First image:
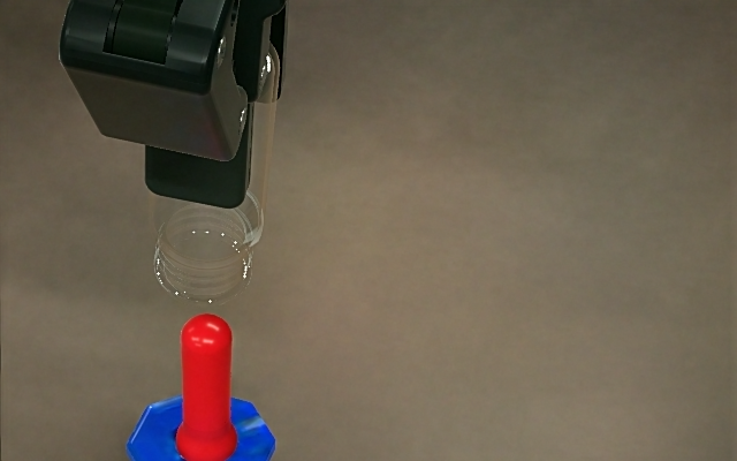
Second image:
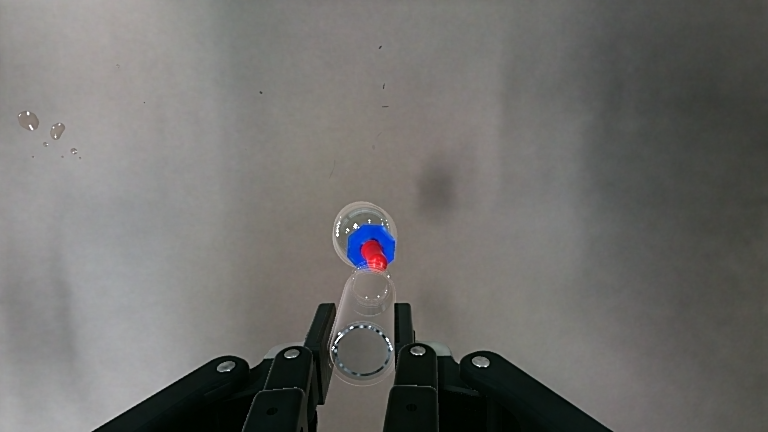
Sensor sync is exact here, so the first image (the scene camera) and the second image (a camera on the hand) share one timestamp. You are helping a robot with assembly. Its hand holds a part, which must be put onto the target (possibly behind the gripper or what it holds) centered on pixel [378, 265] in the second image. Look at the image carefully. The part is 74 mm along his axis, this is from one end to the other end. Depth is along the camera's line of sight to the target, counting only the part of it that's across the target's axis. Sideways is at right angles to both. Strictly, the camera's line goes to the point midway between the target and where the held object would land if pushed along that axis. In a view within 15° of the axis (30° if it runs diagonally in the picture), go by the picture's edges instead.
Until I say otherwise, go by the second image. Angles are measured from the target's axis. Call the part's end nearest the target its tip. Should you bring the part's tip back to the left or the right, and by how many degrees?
The left, 10°

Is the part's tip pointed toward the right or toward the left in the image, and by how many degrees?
Toward the right, 10°

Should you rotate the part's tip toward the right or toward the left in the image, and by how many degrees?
Toward the left, 10°

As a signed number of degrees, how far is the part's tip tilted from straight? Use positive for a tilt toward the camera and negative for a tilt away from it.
+2°

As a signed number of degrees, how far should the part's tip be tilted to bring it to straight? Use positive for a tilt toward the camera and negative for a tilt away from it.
-2°

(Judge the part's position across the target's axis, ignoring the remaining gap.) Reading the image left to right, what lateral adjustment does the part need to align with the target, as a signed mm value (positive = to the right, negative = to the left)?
+7.3 mm

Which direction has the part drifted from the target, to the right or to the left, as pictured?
It has drifted to the left.

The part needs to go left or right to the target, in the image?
Right
